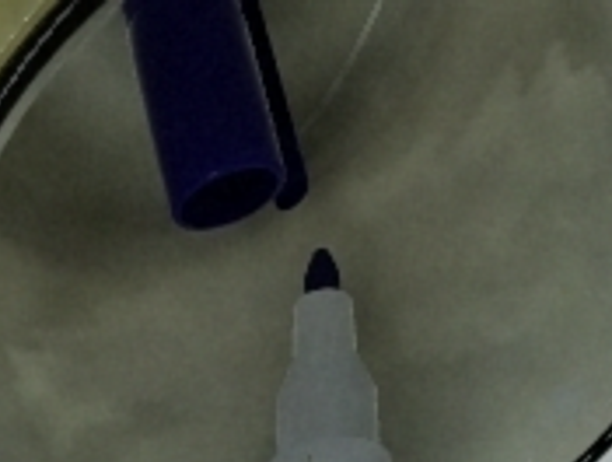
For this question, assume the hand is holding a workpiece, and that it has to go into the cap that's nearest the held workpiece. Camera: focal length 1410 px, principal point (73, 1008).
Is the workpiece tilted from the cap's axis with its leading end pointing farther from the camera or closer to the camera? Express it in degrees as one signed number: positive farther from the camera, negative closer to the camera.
+12
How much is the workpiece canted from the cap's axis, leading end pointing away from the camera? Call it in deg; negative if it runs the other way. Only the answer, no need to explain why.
+12
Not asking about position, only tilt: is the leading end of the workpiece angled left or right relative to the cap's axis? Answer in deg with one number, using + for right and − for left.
+11
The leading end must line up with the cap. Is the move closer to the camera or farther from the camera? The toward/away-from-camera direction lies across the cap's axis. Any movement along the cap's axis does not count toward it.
Farther
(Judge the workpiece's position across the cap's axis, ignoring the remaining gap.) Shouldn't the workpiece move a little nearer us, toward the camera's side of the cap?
No
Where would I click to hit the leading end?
(320, 249)
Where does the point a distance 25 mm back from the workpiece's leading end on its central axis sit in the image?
(327, 439)
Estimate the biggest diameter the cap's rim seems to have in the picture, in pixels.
104 px
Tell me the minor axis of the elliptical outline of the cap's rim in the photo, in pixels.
45 px
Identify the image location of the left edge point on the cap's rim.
(181, 217)
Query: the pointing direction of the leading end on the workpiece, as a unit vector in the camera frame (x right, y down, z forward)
[-0.02, -1.00, 0.09]
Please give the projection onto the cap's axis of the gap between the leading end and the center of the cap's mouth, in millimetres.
13.3 mm
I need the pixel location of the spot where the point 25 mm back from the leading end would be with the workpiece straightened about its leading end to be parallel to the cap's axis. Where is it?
(370, 444)
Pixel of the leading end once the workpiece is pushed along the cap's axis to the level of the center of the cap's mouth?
(294, 144)
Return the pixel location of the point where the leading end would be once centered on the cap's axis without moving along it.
(254, 297)
